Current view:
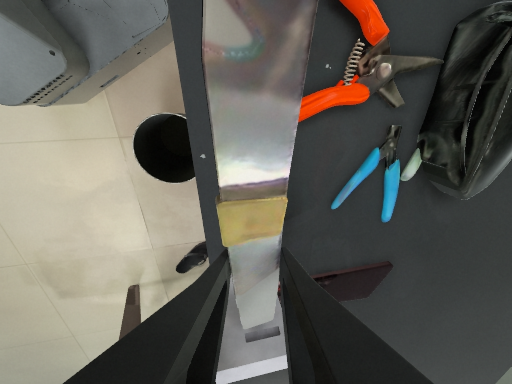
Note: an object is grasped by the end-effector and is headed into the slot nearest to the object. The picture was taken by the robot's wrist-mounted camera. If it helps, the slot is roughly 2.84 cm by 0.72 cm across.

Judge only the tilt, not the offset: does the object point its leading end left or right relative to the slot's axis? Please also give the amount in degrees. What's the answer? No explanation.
1.9° left
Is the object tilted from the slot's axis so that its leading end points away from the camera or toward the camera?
away
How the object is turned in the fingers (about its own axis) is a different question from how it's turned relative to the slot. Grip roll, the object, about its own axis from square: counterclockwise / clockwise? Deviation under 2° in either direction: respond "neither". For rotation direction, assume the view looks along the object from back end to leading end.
counterclockwise
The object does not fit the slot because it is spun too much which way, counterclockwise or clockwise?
counterclockwise
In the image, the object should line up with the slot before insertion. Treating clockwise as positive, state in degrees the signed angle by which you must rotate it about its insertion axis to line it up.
+5.1°
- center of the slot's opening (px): (262, 334)
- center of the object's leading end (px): (257, 322)
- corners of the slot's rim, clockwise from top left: (244, 333), (278, 325), (280, 334), (245, 343)
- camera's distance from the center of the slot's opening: 20.3 cm
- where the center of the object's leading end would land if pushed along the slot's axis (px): (258, 334)
